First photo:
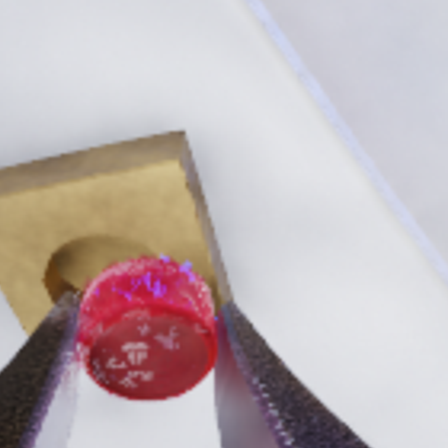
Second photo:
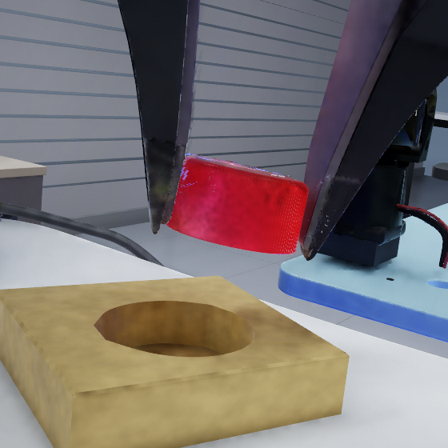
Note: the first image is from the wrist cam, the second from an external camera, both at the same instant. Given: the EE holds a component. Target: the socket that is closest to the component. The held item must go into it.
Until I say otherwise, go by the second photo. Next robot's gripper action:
Swing the component's rear end 7 degrees left and 5 degrees to the near side, pivoting on its leading end. Move the component 10 mm left and 14 mm to the near side. Then slide it straight in.
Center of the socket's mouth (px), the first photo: (107, 285)
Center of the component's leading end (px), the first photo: (144, 303)
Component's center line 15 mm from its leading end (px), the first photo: (146, 347)
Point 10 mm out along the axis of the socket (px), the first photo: (101, 310)
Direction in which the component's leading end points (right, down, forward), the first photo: [-0.02, -0.69, 0.72]
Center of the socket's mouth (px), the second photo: (177, 325)
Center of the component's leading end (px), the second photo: (227, 240)
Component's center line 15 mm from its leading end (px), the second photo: (240, 180)
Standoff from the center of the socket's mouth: 17 mm
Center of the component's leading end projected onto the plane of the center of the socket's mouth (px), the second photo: (219, 309)
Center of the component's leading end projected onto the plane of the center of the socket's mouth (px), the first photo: (152, 256)
